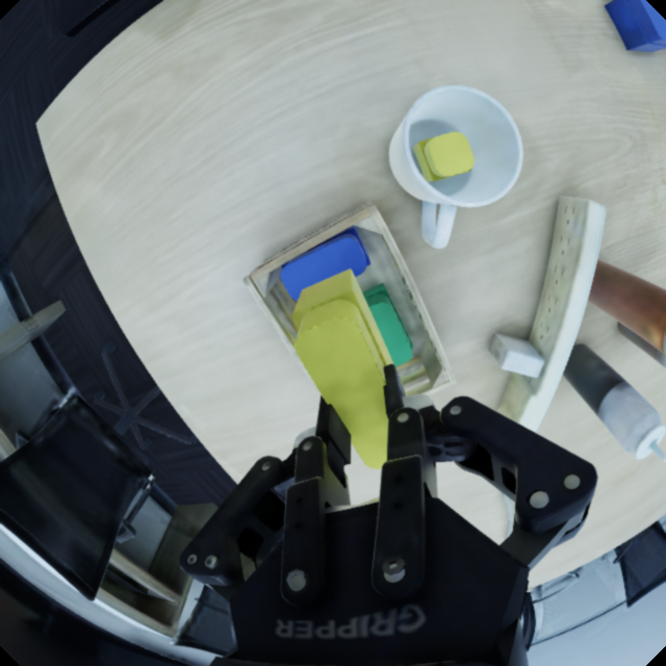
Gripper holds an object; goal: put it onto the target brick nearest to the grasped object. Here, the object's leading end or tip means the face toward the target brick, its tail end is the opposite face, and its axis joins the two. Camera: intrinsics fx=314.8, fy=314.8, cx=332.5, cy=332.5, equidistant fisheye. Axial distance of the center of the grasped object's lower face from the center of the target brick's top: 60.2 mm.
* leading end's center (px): (358, 346)
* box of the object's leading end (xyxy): [301, 268, 406, 408]
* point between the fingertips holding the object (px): (363, 389)
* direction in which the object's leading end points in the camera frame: [0.04, -0.44, 0.90]
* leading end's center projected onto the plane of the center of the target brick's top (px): (357, 311)
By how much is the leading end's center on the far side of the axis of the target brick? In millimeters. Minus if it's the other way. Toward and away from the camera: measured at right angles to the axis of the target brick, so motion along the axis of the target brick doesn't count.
-25.7
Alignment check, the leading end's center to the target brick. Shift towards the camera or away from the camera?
away
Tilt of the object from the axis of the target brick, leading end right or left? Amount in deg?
left, 1 degree
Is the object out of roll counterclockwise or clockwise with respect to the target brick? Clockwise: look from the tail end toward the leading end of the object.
clockwise
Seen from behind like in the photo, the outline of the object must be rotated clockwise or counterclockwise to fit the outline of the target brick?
counterclockwise
